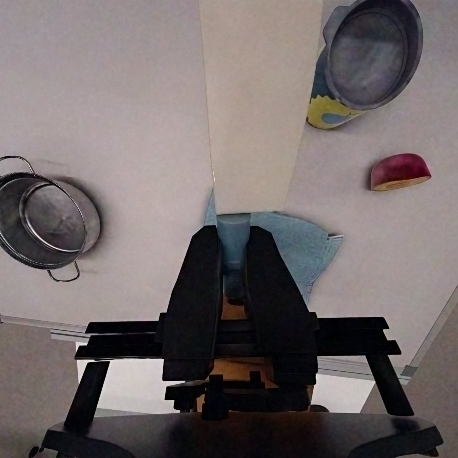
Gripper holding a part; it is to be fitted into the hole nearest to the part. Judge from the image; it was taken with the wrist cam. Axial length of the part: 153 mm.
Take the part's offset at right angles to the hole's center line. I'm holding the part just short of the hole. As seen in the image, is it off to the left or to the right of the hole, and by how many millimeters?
To the left, 2.7 mm

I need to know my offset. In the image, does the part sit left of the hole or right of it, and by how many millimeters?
Left of it, 2.7 mm

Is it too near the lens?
Yes

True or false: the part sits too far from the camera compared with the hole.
False

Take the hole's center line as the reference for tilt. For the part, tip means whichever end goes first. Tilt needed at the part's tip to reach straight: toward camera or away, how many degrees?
Toward, 26°

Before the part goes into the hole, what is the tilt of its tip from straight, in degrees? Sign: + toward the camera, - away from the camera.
-26°

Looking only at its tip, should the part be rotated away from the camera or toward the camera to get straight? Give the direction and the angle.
Toward the camera, 26°
